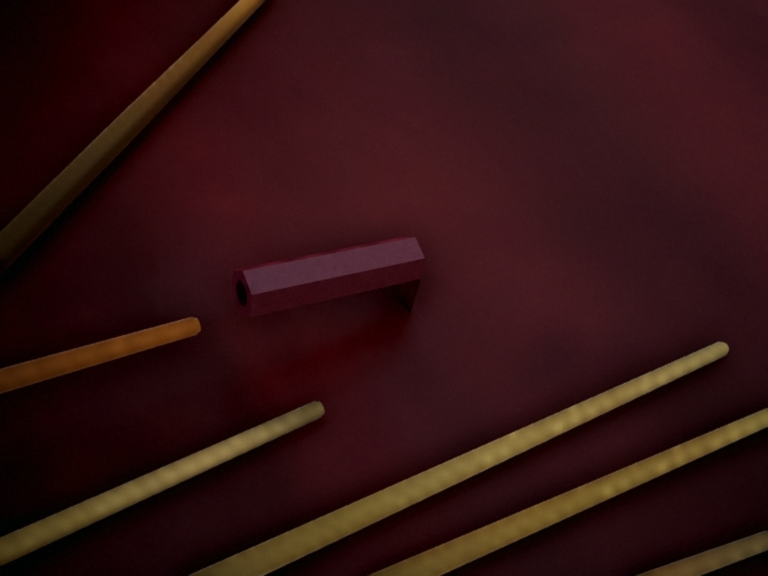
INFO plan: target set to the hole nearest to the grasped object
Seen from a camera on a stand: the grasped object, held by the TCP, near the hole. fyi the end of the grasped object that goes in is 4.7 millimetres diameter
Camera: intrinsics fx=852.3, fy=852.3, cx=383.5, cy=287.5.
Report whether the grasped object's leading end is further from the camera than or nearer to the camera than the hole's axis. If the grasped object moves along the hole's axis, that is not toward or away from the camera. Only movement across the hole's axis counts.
Further

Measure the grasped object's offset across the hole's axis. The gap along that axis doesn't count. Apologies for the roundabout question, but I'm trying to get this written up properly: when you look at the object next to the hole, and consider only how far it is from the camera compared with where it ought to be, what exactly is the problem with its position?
It's too far from the camera

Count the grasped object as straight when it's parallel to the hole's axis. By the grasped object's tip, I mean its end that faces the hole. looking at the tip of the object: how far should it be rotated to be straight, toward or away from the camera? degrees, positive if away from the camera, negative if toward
+3°

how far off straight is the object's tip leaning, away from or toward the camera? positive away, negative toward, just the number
-3°

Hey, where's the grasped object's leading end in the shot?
(198, 324)

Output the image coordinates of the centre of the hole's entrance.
(241, 293)

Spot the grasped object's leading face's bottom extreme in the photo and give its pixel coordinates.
(201, 333)

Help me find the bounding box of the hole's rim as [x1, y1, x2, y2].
[235, 279, 247, 306]

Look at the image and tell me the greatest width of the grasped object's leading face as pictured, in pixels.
18

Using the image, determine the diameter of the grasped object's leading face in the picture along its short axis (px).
5

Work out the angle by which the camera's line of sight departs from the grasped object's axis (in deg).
76

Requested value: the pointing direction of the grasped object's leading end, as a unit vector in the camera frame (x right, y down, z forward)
[0.86, -0.25, 0.45]

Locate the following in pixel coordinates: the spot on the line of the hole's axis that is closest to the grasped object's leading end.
(199, 302)

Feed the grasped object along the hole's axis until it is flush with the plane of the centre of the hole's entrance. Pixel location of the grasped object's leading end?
(239, 315)

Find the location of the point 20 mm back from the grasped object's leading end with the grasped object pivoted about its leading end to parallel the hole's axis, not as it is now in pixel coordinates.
(111, 343)
